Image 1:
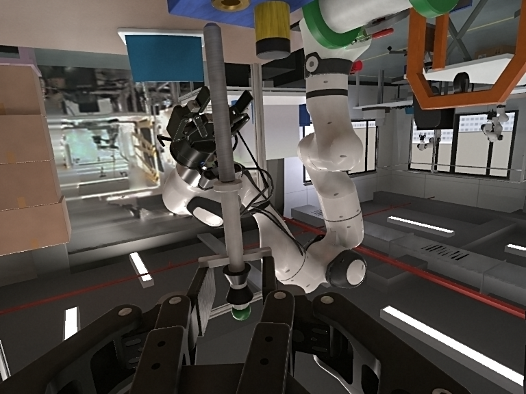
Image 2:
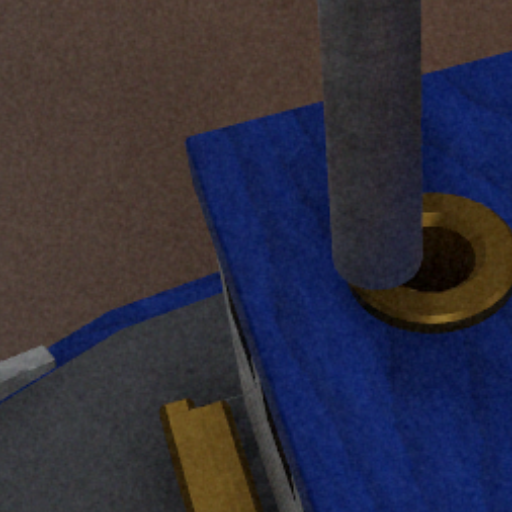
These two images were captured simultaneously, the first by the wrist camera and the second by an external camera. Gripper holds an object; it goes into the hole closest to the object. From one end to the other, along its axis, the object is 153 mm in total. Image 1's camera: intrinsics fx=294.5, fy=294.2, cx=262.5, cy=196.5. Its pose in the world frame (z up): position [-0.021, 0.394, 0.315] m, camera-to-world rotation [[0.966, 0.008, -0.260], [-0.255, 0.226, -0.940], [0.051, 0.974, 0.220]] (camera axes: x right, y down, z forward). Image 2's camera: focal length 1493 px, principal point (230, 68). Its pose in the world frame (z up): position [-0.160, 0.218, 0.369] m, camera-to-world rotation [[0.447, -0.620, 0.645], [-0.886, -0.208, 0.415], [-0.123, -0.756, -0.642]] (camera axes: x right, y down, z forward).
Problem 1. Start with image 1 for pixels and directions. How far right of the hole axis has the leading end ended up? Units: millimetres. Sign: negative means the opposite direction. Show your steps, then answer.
Leading end at (211, 24), hole at (231, 4)
Gap along the axis ≈ 7.0 mm
Pushed straight in, it lands at (209, 6)
Its miss has a component of 21.2 px left
Scale that way ≈ 2.29 px/mm
Offset = 21.2 / 2.29 = 9.3 mm
Final answer: -9.3

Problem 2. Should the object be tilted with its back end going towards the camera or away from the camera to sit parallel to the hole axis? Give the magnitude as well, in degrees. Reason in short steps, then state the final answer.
If it were straight, the object would be seen about 72° from end-on
It's seen about 74° from end-on
Its back end leans 74 - 72 = 2° away from the camera, so its leading end points towards the camera
Final answer: 2° towards

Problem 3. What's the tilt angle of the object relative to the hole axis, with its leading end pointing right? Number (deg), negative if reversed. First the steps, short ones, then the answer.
Leading end at (211, 24)
50 mm back along its center line: (223, 137)
If it were straight, that would be at (220, 137)
The difference has a component of 2.5 px right
At about 2.07 px/mm, that's 2.5 / 2.07 = 1.2 mm
Its back end leans asin(1.2 / 50) = 1° that way, so its leading end points left
Final answer: -1

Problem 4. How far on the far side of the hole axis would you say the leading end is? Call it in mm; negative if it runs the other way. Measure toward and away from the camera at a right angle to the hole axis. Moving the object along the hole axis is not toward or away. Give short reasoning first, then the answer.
Image 1: leading end at (211, 24), hole at (231, 4)
Image 2: leading end at (377, 269), hole at (430, 251)
Let g be the gap along the axis, d the offset away from image 1's camera, and s the offset to the right in image 1
s ≈ -9.3 mm
In image 1 it looks 7.2 mm out along the axis: 0.94 g + 0.35 d + 0.01 s = 7.2
In image 2 it looks -1.4 mm out along the axis: 0.67 g - 0.52 d + 0.53 s = -1.4
Solving: g = 7.0 mm, d = 2.2 mm
Final answer: 2.2
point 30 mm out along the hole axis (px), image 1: (235, 77)
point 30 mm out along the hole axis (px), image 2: (417, 10)
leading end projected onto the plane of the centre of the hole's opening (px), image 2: (382, 319)
